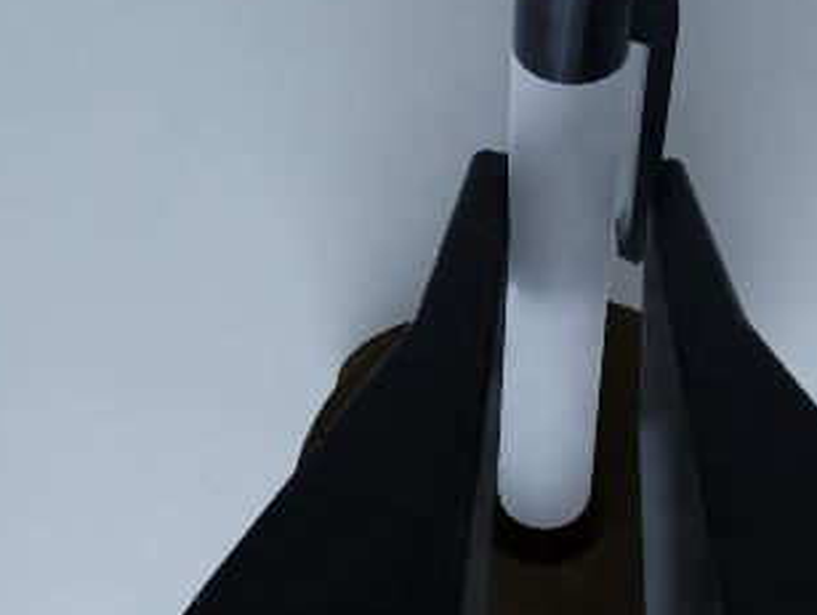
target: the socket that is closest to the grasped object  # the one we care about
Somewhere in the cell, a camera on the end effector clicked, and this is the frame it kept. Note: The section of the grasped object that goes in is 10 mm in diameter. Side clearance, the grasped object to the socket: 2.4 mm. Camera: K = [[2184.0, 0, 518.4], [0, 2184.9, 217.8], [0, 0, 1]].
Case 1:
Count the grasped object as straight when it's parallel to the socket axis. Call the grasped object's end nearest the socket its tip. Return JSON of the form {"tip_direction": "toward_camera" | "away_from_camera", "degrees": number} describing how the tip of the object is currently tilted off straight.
{"tip_direction": "toward_camera", "degrees": 7.9}
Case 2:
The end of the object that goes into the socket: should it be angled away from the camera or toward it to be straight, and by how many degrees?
Away from the camera, 7.9°
